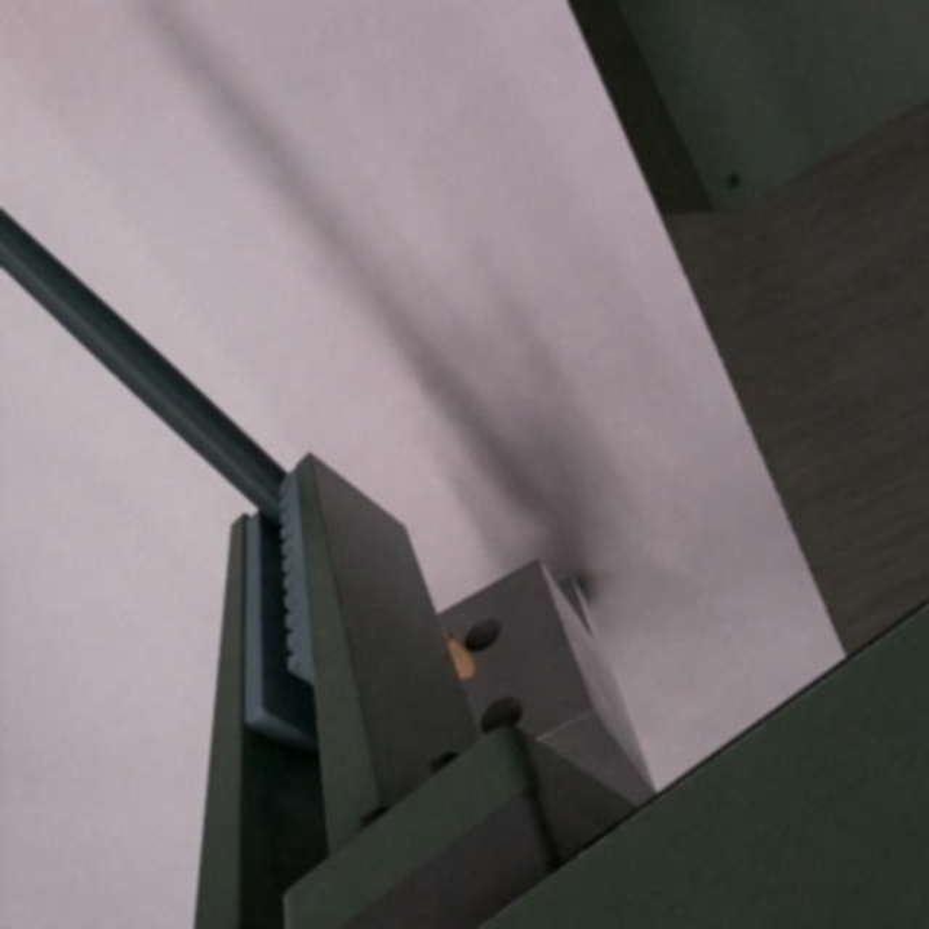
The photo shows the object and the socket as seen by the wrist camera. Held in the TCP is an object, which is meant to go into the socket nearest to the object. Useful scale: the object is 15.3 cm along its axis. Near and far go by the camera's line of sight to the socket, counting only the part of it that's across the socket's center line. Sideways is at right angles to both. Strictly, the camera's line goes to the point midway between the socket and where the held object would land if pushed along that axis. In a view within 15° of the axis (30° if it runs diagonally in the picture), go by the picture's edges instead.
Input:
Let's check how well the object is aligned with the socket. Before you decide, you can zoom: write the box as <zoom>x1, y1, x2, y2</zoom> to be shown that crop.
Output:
<zoom>410, 620, 560, 770</zoom>
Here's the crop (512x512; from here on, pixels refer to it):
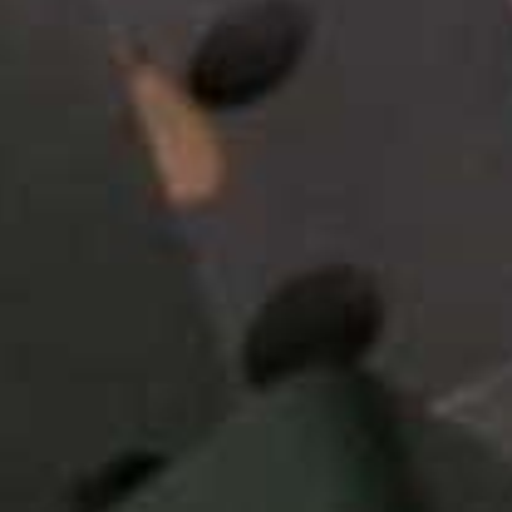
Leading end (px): x=210, y=191
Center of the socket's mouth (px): x=311, y=331
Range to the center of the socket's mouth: 16.5 cm
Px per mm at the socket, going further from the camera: 12.5
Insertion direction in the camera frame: [0.50, 0.73, 0.47]
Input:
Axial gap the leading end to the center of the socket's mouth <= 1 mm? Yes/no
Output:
No
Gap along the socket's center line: 12.2 mm
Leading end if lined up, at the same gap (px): x=204, y=200
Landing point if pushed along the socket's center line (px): x=316, y=322
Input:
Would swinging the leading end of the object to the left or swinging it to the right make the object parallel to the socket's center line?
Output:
Left
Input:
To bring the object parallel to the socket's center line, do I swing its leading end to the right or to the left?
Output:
Left
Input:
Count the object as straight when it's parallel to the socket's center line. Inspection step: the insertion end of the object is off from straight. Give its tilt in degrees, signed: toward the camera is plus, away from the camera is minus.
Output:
14°
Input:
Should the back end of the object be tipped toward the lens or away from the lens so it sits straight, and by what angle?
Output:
Toward the lens, 14°
